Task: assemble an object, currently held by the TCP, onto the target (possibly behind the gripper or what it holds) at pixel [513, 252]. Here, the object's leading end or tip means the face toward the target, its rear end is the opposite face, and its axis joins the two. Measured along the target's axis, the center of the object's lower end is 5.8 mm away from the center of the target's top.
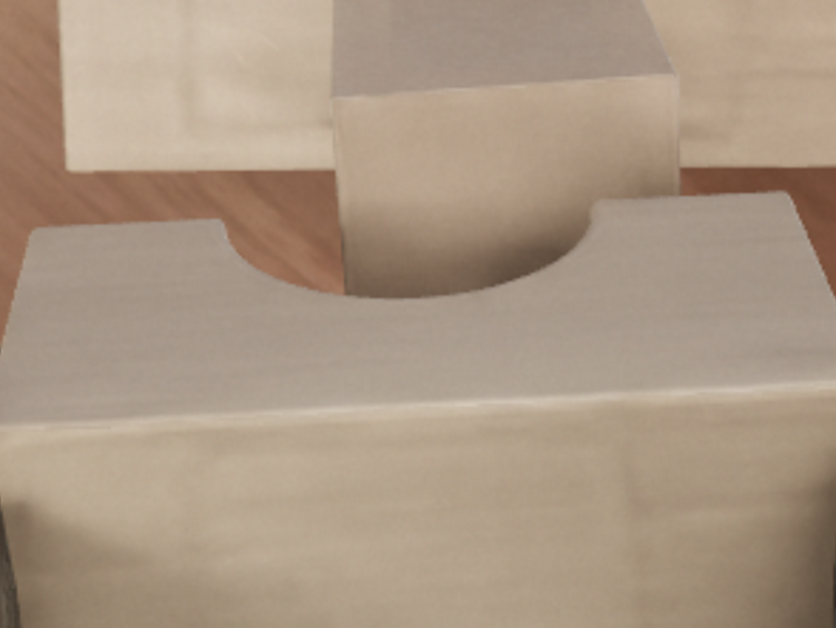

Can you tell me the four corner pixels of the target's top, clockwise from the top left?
[325, 96], [682, 71], [690, 399], [352, 424]
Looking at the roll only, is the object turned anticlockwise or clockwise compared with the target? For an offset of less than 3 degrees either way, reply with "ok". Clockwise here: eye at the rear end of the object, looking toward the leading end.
ok
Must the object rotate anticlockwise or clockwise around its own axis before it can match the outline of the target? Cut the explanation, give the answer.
anticlockwise
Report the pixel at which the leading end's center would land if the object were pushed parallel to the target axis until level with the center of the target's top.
[415, 329]
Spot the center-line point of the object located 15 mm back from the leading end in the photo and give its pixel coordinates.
[425, 468]
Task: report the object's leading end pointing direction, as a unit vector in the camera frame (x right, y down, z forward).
[-0.05, -0.41, 0.91]
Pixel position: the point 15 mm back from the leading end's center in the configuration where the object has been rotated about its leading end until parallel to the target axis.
[423, 451]
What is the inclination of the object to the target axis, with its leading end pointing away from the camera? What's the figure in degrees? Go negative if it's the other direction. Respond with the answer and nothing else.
-6
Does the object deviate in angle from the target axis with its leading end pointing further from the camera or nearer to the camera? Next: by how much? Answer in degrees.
6 degrees nearer
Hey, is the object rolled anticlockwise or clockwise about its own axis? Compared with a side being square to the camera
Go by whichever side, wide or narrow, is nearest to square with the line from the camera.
clockwise
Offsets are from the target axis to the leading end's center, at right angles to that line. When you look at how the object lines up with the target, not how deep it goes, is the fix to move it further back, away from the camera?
No
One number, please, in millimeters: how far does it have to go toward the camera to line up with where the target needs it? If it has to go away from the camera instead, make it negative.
+6 mm
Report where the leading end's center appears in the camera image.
[417, 360]
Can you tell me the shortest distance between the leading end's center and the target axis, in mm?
11
